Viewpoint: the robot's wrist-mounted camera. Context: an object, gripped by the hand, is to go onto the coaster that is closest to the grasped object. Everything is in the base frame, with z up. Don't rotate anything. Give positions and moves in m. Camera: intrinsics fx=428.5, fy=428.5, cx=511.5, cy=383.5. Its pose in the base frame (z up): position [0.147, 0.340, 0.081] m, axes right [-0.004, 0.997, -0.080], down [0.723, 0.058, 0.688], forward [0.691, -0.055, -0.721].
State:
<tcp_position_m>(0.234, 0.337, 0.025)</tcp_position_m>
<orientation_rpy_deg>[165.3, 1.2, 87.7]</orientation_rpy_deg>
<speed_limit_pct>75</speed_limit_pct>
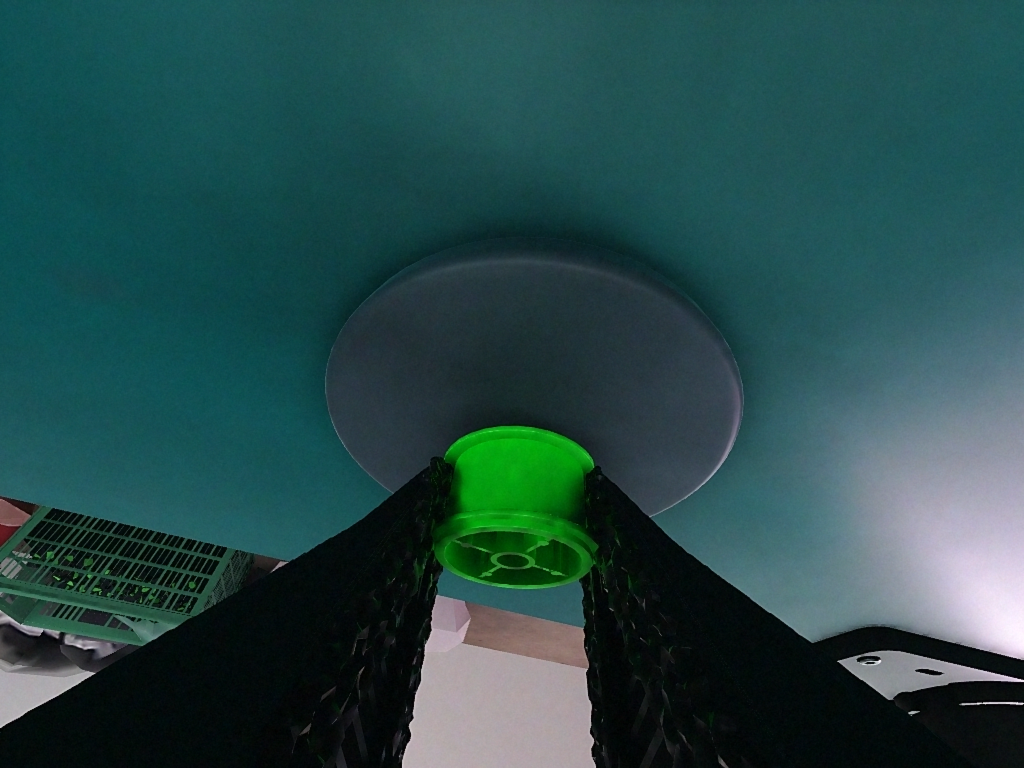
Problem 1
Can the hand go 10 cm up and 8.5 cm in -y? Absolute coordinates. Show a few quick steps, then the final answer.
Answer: Now at (0.234, 0.337, 0.025)
Move by (0.000, -0.085, 0.100)
x: 0.234 + 0.000 = 0.234
y: 0.337 - 0.085 = 0.252
z: 0.025 + 0.100 = 0.125
Final answer: (0.234, 0.252, 0.125)

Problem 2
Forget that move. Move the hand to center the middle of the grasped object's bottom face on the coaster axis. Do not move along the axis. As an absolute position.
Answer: (0.239, 0.338, 0.025)
